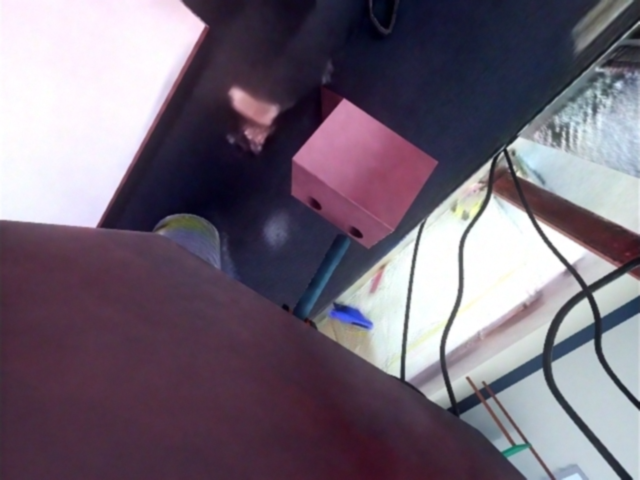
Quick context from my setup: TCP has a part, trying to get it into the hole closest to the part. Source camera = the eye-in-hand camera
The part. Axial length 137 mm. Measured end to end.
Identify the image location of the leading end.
(344, 237)
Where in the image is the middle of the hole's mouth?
(353, 231)
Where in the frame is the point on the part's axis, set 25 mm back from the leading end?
(327, 266)
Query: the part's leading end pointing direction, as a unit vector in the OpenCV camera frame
[0.50, -0.79, 0.35]
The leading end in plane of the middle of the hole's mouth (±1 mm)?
No
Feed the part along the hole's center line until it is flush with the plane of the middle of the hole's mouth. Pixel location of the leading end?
(348, 231)
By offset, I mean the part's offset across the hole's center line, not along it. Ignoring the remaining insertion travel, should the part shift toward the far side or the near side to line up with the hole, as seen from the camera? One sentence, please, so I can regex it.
It should shift toward the near side.
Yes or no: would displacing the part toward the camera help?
Yes
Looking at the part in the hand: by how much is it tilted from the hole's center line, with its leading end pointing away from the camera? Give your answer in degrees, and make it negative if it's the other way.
5
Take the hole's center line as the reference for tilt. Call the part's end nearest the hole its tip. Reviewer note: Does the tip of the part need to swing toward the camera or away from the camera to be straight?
The tip needs to swing 5° toward the camera.
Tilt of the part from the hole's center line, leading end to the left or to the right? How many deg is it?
4° left
